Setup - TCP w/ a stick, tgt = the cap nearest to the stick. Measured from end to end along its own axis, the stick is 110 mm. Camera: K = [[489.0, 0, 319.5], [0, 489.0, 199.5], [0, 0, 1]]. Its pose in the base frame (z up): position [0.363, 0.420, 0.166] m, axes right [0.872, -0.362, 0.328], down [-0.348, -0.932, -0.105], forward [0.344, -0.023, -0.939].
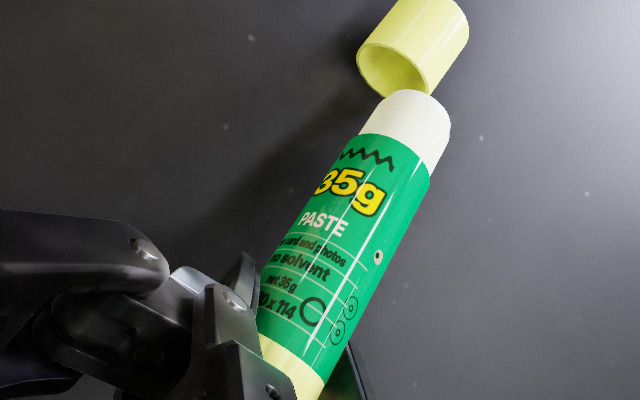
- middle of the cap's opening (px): x=391, y=76
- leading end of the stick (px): x=416, y=117
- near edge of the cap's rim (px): x=403, y=56
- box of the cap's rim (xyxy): [358, 45, 425, 104]
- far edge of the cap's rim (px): x=380, y=93
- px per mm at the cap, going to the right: 2.8
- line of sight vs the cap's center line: 57°
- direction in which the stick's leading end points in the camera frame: [0.48, -0.73, 0.48]
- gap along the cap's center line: 8.6 mm
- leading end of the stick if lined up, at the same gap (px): x=378, y=93
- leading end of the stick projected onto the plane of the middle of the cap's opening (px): x=429, y=99
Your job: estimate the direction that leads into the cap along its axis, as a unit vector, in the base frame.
[0.86, 0.50, 0.00]
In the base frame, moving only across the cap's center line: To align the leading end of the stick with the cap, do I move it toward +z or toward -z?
-z
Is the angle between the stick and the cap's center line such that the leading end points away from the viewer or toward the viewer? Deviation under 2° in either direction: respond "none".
away
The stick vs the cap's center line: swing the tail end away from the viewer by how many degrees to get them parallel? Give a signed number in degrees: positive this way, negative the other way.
13
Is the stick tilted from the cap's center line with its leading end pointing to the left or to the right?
left
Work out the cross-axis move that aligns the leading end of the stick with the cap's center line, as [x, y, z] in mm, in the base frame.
[-7.5, 12.8, -5.7]
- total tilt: 13°
